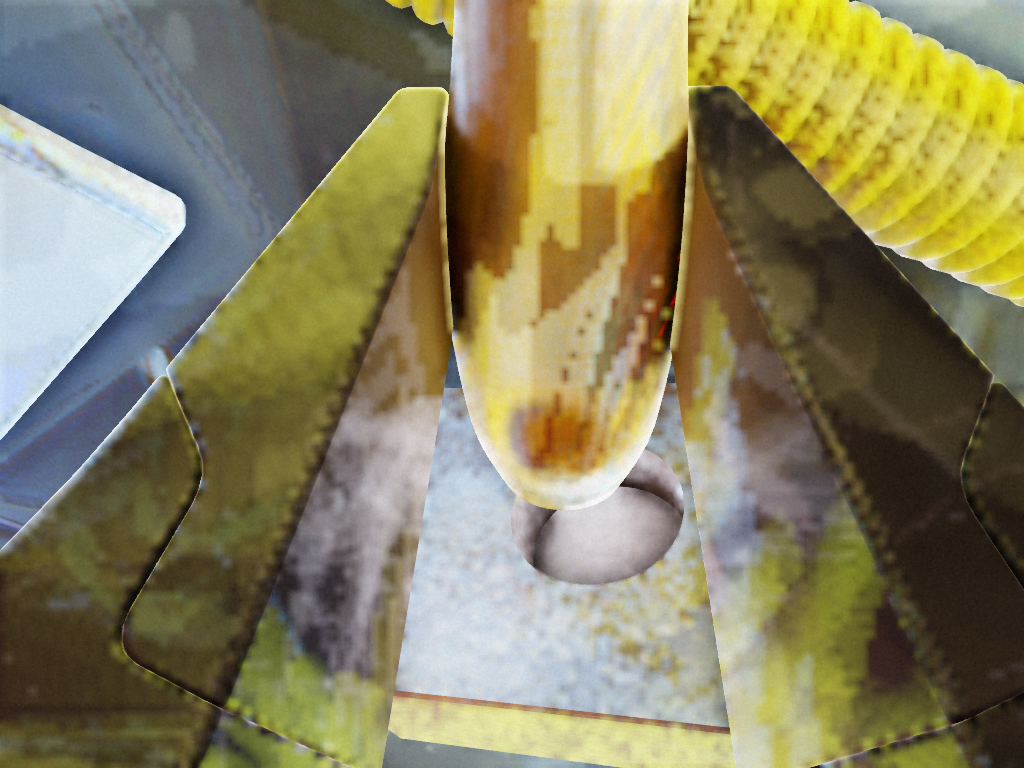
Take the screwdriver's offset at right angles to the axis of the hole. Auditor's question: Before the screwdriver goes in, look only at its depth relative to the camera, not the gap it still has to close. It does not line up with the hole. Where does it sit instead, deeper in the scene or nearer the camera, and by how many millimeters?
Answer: Nearer the camera, 4.7 mm

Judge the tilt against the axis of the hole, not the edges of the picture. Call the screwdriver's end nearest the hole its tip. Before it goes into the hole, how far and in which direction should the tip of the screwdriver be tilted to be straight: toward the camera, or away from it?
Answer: 9° away from the camera

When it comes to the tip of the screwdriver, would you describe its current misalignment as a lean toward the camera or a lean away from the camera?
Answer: Toward

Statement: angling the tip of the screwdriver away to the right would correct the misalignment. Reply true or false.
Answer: true

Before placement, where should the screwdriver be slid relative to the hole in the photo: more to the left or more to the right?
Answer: It should be slid more to the right.
